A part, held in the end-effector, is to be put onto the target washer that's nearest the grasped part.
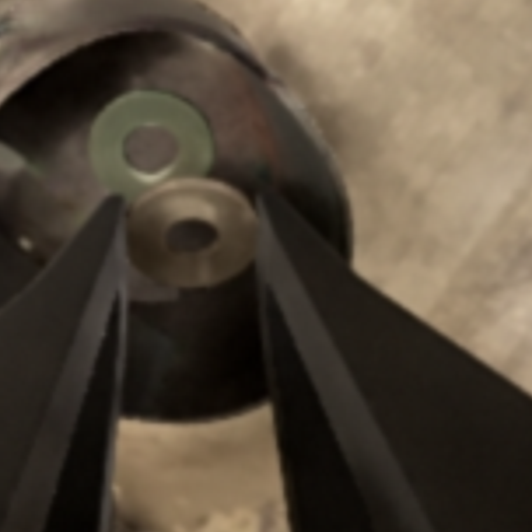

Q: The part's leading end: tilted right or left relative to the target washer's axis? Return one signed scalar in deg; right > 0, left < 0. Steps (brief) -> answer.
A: Leading end at x=191, y=230
10 mm back along its center line: x=192, y=277
If it were straight, that would be at x=192, y=266
The difference has a component of 1.2 px right
At about 6.38 px/mm, that's 1.2 / 6.38 = 0.2 mm
Its rear end leans asin(0.2 / 10) = 1° that way, so its leading end points left
So: -1
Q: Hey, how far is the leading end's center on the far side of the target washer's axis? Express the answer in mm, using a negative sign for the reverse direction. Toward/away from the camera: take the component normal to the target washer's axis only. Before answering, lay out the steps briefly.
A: Leading end at x=191, y=230, target washer at x=151, y=150
Gap along the axis ≈ 26.4 mm
Pushed straight on, it lands at x=189, y=159
Its miss has a component of 7.8 px away from the camera
Scale that way ≈ 4.37 px/mm
Offset = 7.8 / 4.37 = 1.8 mm
So: 1.8
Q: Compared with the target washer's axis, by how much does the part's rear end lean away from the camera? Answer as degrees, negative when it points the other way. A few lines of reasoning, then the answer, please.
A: If it were straight, the part would be seen about 33° from end-on
It's seen about 45° from end-on
Its rear end leans 45 - 33 = 12° away from the camera, so its leading end points toward the camera
So: 12
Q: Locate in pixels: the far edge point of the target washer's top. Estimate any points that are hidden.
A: x=150, y=207
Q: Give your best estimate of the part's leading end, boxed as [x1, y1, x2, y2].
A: [122, 177, 260, 278]
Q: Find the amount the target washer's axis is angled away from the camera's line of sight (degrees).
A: 26
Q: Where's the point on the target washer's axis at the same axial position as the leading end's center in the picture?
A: x=145, y=220
